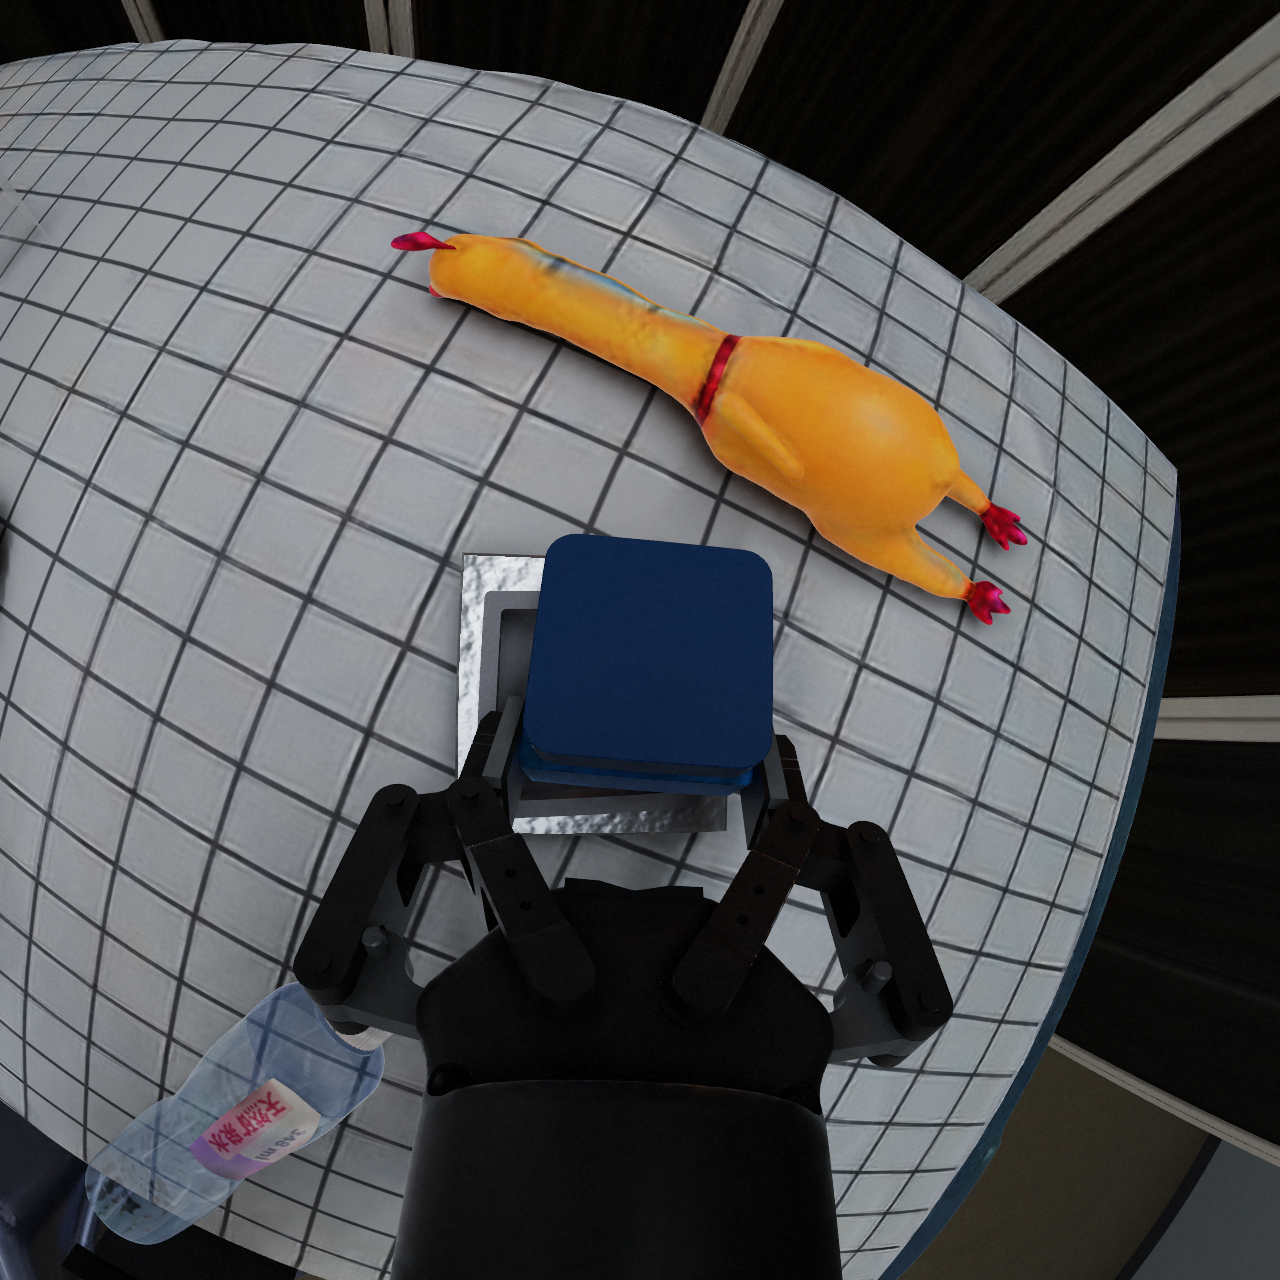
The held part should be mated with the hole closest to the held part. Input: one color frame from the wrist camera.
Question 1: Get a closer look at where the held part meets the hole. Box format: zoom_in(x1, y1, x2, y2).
zoom_in(410, 490, 860, 940)
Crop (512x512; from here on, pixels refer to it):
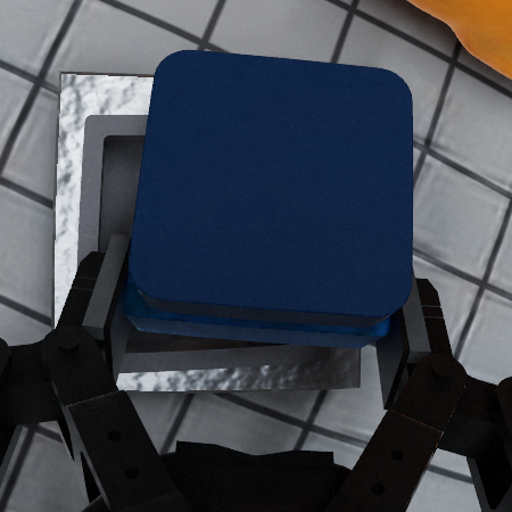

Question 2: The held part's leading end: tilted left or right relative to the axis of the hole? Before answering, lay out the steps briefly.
Leading end at [264, 232]
30 mm back along its center line: [271, 202]
If it were straight, that would be at [287, 233]
The difference has a component of 14.4 px left
At about 3.84 px/mm, that's 14.4 / 3.84 = 3.8 mm
Its back end leans asin(3.8 / 30) = 7° that way, so its leading end points right
Answer: Right

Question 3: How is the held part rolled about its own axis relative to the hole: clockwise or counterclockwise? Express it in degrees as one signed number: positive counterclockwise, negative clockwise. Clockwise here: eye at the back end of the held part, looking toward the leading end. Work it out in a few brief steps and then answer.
Across its leading end, its midline runs from [154, 217] to [372, 246]
Matched to the hole, that would run from [152, 232] to [373, 231]
So it's rolled about 8° clockwise
Answer: -8

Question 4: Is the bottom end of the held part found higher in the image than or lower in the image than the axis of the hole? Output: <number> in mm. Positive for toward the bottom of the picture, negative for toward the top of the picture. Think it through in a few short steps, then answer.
Leading end at [264, 232], hole at [204, 243]
Gap along the axis ≈ 21.0 mm
Pushed straight in, it lands at [251, 232]
Its miss has a component of 11.6 px toward the top of the picture
Scale that way ≈ 3.11 px/mm
Offset = 11.6 / 3.11 = 3.7 mm
Answer: -3.7

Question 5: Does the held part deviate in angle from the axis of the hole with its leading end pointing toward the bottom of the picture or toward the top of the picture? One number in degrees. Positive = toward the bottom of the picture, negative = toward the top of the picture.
15

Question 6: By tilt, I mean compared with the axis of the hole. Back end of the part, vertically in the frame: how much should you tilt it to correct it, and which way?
15°, down
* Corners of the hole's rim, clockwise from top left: [99, 129], [311, 137], [308, 351], [95, 352]
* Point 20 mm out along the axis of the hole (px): [212, 245]
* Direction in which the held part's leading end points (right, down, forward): [-0.06, 0.34, 0.94]
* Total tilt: 17 degrees
